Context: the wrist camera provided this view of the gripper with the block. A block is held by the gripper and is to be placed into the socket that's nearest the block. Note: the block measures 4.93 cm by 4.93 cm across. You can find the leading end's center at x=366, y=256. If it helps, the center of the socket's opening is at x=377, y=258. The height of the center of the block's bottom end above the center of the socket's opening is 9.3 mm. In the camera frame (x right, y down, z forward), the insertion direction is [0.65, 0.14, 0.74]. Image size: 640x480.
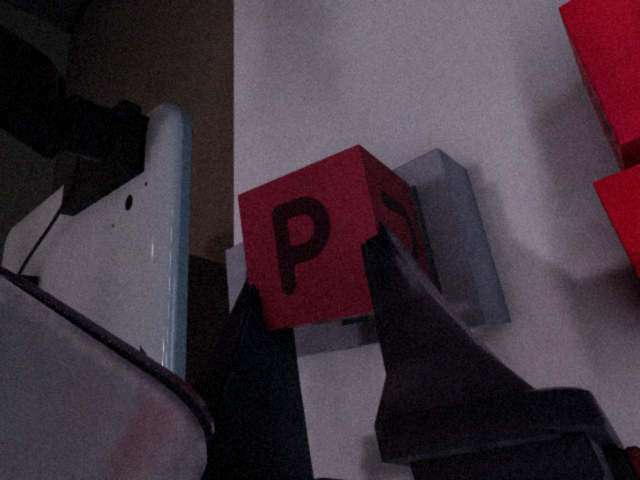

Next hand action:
Tilt the block's back end 11° away from the viewer, pivoting on its leading end. Move the block 1 mm away from the viewer. Then slide it straight in.
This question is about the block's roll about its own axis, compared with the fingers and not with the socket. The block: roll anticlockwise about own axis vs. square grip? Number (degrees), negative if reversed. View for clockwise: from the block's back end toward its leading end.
-8
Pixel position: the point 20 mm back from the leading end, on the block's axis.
x=345, y=251
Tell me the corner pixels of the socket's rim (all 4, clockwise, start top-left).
x=325, y=224, x=415, y=184, x=444, y=303, x=341, y=326
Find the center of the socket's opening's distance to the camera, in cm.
17.1 cm
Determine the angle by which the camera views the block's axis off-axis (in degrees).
24°
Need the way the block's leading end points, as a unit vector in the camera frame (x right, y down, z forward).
[0.51, 0.12, 0.85]
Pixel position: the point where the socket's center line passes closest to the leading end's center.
x=365, y=256
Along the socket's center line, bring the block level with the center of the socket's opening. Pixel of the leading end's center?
x=378, y=258
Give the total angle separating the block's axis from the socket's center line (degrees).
11°
